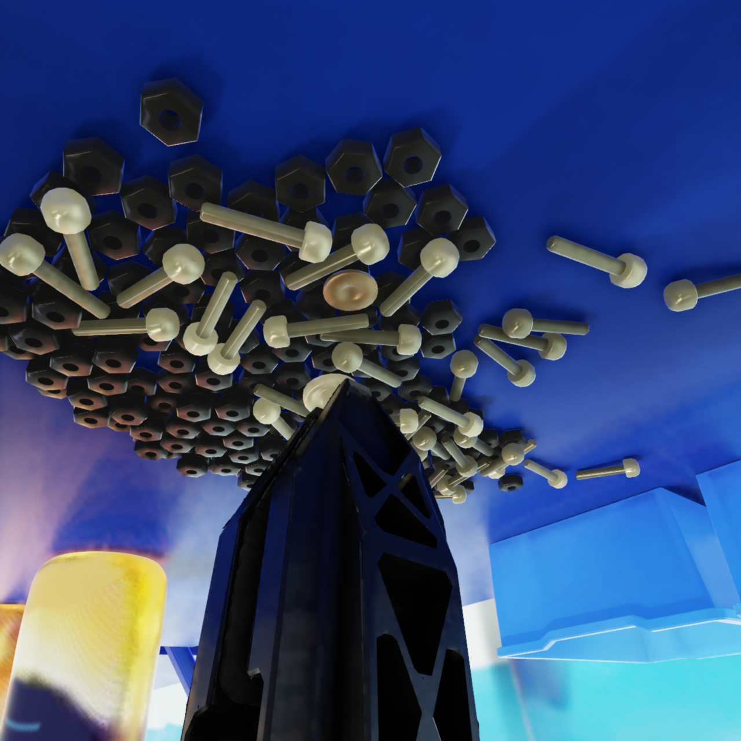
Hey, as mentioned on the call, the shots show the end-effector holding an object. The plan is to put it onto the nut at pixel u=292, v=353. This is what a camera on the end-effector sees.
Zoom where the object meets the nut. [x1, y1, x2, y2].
[240, 280, 420, 460]
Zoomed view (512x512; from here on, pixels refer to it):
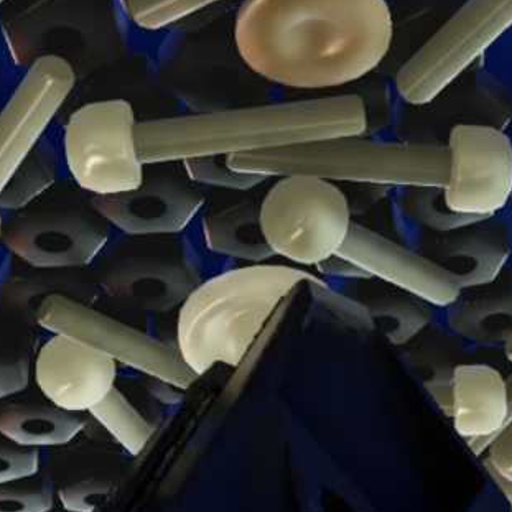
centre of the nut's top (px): x=147, y=207
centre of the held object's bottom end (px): x=259, y=319
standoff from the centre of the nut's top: 10.3 mm
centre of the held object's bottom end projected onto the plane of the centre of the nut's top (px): x=256, y=204

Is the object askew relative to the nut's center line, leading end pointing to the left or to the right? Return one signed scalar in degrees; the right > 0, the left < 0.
-4

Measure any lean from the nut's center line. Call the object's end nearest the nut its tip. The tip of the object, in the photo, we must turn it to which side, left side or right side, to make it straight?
right

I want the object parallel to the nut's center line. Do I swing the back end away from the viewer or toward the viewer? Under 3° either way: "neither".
away
